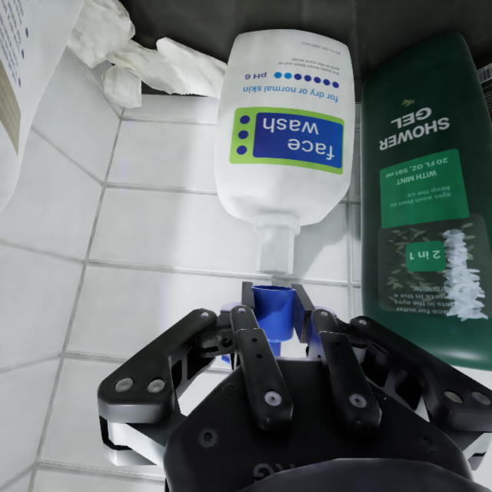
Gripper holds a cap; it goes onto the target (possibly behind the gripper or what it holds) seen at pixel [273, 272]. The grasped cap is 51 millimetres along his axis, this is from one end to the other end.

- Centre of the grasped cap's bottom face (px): [272, 287]
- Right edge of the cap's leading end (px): [296, 289]
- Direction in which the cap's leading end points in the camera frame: [0.05, -1.00, 0.06]
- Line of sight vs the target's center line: 81.5°
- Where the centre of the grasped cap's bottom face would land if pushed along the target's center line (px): [273, 272]
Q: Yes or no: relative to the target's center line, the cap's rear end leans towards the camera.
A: No
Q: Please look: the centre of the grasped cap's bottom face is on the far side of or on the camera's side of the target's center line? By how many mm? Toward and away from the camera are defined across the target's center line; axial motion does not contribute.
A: Hard to tell from this view: probably between 6.0 mm to the camera's side and 13.0 mm to the far side. I'd look again from closer, or from another side.
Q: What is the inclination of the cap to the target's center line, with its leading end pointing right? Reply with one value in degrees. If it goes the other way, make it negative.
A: -0.8
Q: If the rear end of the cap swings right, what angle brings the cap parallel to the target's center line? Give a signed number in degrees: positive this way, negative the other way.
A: -0.8
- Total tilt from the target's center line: 11.0°
